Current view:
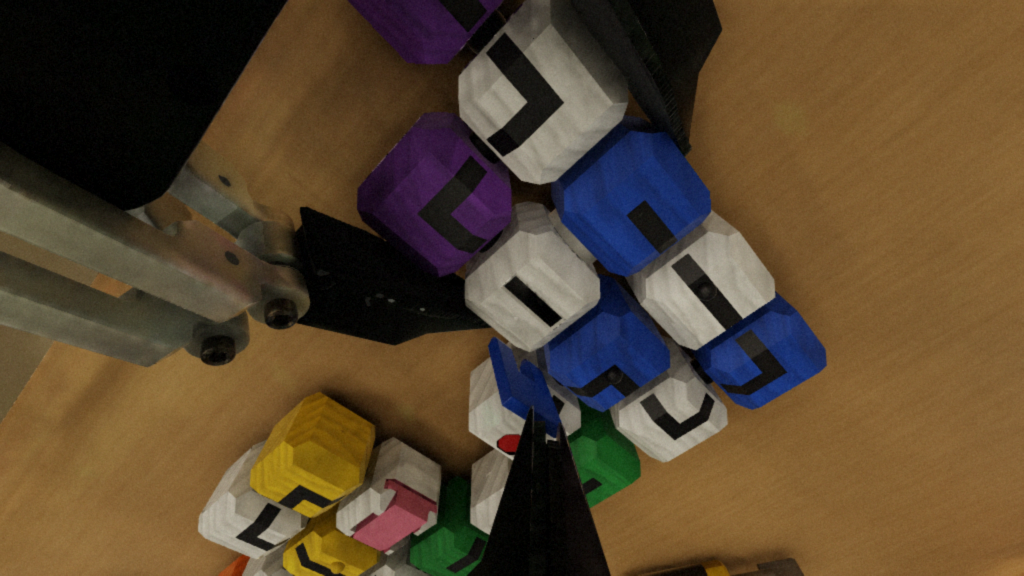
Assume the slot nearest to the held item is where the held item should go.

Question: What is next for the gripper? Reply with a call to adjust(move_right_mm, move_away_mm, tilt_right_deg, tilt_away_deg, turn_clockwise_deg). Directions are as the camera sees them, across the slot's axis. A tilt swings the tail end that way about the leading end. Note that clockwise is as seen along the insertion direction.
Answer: adjust(6.4, -9.7, -8, 0, 1)
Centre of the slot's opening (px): (533, 303)
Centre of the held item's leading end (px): (513, 352)
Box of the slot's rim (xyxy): [504, 276, 562, 328]
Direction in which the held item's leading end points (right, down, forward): [-0.19, -0.47, 0.86]
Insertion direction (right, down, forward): [-0.05, -0.50, 0.87]
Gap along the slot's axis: 5.4 mm
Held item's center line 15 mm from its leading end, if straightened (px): (517, 396)
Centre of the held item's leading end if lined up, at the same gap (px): (536, 315)
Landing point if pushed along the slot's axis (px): (512, 339)
